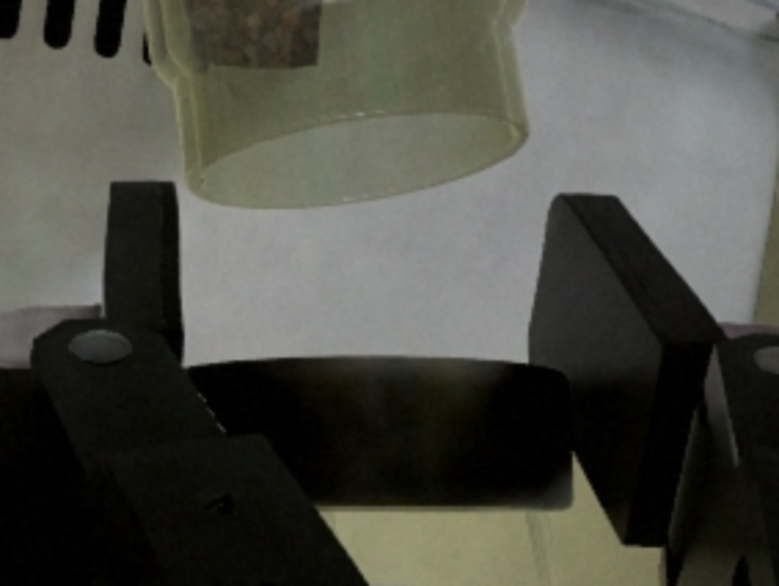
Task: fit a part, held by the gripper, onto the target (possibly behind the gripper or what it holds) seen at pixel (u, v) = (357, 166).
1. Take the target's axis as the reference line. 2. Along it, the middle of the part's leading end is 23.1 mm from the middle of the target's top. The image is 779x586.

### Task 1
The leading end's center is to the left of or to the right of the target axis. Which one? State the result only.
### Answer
left

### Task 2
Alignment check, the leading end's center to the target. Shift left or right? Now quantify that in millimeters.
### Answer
3.2 mm right

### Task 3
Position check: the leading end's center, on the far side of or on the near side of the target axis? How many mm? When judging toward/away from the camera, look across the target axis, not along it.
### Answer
0.3 mm to the far side

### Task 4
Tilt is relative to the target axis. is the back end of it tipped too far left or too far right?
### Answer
left

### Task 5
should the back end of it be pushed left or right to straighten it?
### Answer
right
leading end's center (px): (358,377)
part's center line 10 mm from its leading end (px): (360,470)
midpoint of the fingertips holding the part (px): (348,263)
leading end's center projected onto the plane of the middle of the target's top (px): (328,171)
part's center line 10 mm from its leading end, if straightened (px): (372,470)
